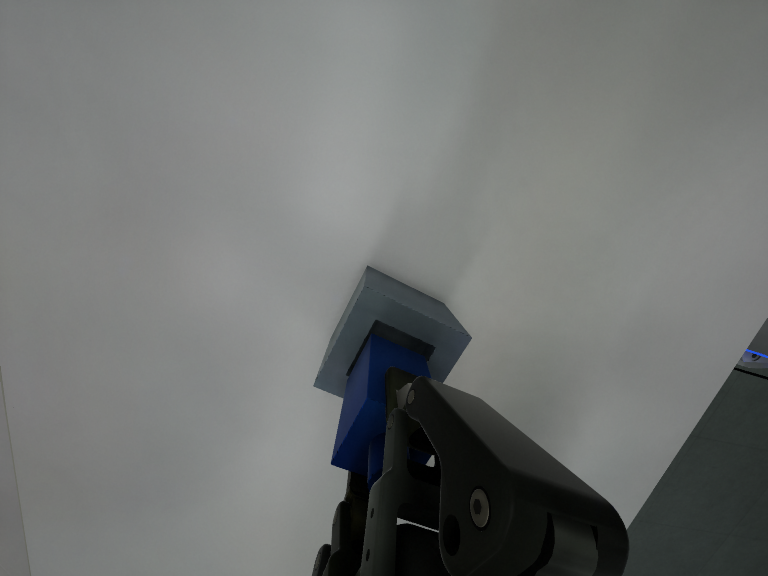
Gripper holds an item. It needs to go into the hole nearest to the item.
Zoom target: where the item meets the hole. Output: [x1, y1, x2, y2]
[310, 270, 520, 480]
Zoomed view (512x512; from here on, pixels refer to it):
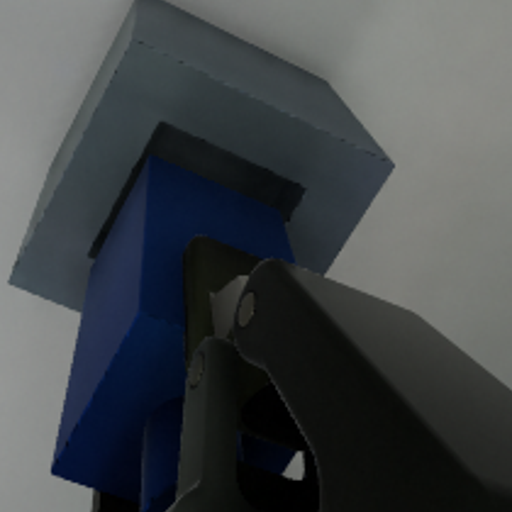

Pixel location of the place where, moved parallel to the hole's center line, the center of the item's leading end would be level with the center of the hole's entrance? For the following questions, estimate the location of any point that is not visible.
(183, 239)

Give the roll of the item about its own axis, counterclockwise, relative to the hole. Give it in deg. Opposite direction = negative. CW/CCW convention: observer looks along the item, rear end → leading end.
1

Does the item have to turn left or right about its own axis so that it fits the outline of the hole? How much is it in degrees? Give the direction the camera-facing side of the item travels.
right, 1°

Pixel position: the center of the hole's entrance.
(196, 223)

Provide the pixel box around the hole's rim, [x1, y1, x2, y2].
[86, 120, 308, 316]

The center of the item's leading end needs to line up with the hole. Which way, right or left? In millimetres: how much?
right, 4.4 mm

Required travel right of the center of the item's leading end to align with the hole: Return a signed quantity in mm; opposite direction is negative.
4.4

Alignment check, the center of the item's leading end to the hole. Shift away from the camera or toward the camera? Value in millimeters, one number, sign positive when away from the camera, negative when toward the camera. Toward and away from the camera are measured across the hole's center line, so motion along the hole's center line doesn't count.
-5.2

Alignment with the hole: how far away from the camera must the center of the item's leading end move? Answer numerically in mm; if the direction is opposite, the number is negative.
-5.2

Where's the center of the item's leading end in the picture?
(183, 240)

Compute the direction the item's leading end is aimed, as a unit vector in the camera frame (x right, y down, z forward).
[-0.02, -0.27, 0.96]

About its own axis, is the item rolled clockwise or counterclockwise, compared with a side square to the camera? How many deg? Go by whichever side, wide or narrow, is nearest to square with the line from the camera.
clockwise, 28°
